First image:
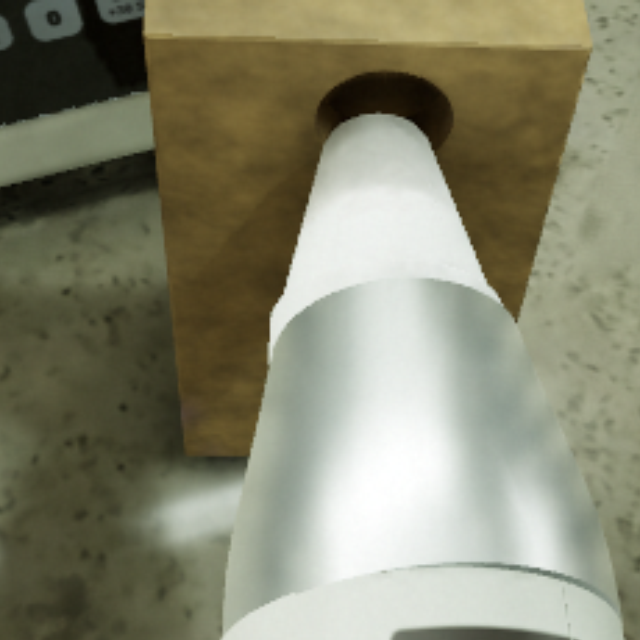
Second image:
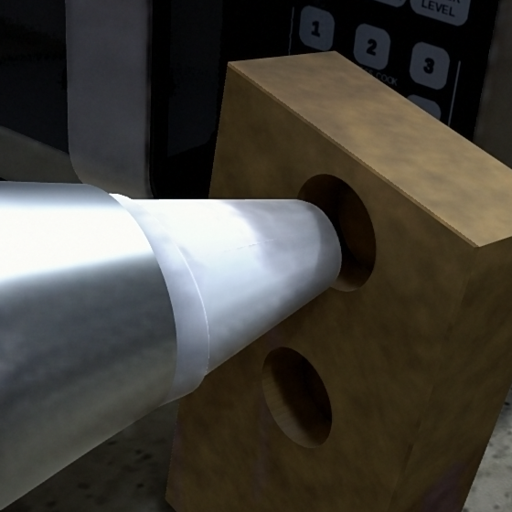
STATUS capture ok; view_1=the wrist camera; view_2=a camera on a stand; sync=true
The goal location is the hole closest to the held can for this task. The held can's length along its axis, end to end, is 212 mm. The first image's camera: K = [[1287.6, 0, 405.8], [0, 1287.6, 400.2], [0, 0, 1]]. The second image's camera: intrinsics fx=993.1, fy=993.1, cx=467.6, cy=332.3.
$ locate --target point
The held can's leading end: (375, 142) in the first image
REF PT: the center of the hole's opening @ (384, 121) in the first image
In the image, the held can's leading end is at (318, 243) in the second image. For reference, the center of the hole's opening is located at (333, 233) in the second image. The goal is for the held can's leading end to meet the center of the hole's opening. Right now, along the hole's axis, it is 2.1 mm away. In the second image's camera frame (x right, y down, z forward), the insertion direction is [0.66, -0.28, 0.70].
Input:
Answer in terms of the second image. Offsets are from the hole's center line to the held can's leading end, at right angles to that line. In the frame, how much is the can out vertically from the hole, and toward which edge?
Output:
1.1 mm, toward the bottom edge
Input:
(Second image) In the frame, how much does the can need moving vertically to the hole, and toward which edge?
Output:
1.1 mm, toward the top edge
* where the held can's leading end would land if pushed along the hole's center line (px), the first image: (375, 133)
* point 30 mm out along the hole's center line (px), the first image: (395, 259)
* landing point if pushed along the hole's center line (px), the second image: (326, 241)
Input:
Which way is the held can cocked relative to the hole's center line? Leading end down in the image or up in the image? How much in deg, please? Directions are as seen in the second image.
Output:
0 degrees
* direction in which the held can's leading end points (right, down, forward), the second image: [0.66, -0.28, 0.70]
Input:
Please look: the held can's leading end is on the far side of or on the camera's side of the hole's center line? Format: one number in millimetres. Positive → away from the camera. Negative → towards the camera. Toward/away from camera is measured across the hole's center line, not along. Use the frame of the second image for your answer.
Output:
2.9
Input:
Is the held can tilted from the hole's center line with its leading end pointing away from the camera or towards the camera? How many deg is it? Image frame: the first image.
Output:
0 degrees
